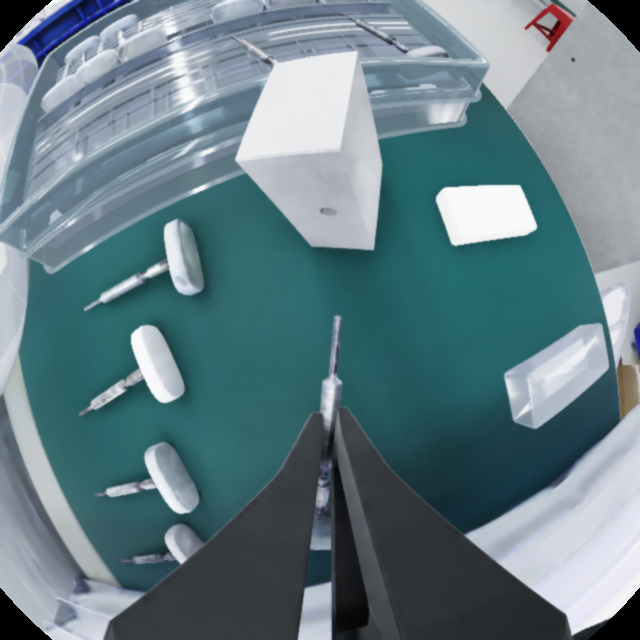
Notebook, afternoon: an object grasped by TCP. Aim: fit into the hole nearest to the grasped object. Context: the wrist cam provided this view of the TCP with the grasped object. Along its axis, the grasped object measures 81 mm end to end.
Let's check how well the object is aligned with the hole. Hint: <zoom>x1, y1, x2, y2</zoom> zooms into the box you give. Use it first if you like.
<zoom>150, 150, 520, 520</zoom>
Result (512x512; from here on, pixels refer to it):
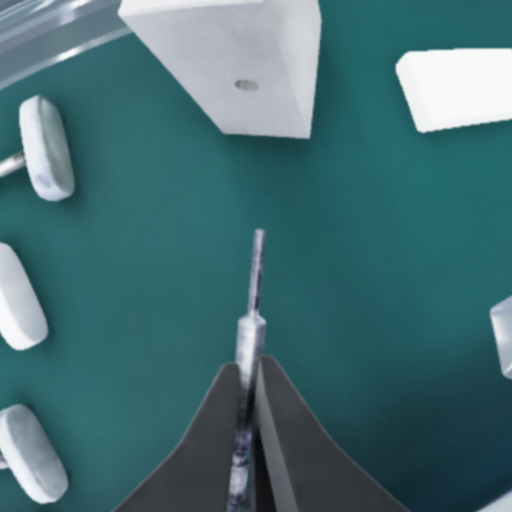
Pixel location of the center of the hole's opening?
(246, 85)
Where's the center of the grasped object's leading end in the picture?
(260, 229)
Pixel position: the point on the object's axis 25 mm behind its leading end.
(249, 347)
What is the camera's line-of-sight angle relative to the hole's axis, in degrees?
63.3°
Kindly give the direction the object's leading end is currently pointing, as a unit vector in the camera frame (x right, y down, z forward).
[0.08, -0.99, -0.09]
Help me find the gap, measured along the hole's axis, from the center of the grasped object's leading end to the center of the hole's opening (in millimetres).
37 mm
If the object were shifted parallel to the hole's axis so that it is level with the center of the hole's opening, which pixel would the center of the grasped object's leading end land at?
(283, 66)
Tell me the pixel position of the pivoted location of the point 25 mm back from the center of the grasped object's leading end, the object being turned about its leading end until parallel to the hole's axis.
(240, 352)
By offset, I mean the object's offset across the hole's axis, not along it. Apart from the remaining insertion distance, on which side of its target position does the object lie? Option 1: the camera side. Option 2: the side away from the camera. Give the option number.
1
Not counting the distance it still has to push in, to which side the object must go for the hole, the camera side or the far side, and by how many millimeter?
To the far side, 13 mm.
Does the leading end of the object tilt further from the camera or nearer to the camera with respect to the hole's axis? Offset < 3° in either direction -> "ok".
Nearer
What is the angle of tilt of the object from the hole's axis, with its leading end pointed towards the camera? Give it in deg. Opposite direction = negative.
10.6
